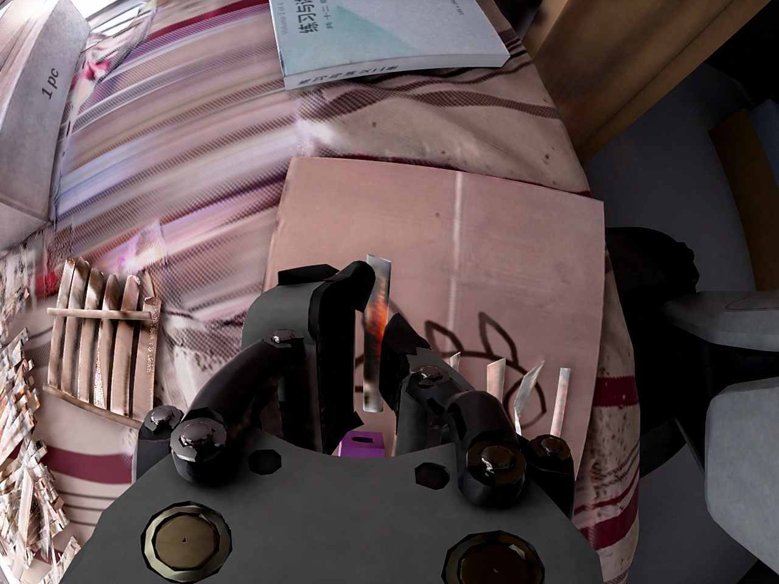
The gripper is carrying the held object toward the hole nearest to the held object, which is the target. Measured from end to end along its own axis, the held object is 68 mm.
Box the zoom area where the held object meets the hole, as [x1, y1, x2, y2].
[270, 330, 420, 480]
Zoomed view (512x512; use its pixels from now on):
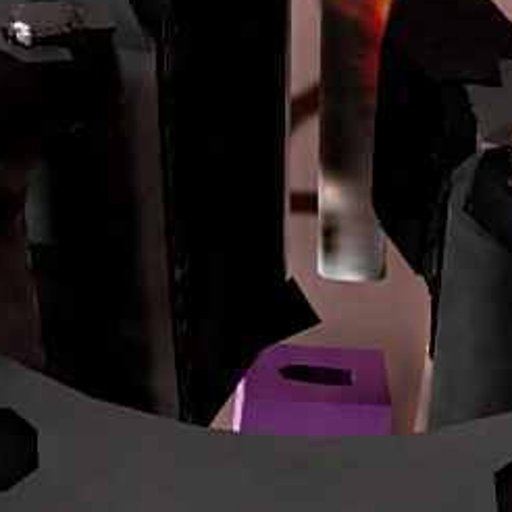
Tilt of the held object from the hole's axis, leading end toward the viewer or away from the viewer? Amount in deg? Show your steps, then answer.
If it were straight, the held object would be seen about 56° from end-on
It's seen about 50° from end-on
Its tail end leans 56 - 50 = 6° toward the viewer, so its leading end points away from the viewer
So: away, 6°
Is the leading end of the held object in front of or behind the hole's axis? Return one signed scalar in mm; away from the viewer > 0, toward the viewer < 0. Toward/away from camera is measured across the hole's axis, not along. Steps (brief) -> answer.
Leading end at x=352, y=276, hole at x=318, y=375
Gap along the axis ≈ 8.6 mm
Pushed straight in, it lands at x=343, y=329
Its miss has a component of 48.4 px away from the viewer
Scale that way ≈ 4.69 px/mm
Offset = 48.4 / 4.69 = 10.3 mm
So: 10.3
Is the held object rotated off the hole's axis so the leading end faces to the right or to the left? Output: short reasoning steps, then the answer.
Leading end at x=352, y=276
30 mm back along its center line: x=361, y=74
If it were straight, that would be at x=387, y=64
The difference has a component of 23.4 px to the left
At about 8.76 px/mm, that's 23.4 / 8.76 = 2.7 mm
Its tail end leans asin(2.7 / 30) = 5° that way, so its leading end points to the right
So: right
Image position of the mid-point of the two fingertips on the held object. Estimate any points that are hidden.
x=361, y=12
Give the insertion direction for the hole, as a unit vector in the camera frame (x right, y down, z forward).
[-0.15, 0.96, 0.23]
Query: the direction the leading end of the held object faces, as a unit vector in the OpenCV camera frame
[-0.06, 0.94, 0.34]
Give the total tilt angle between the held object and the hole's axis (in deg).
8°
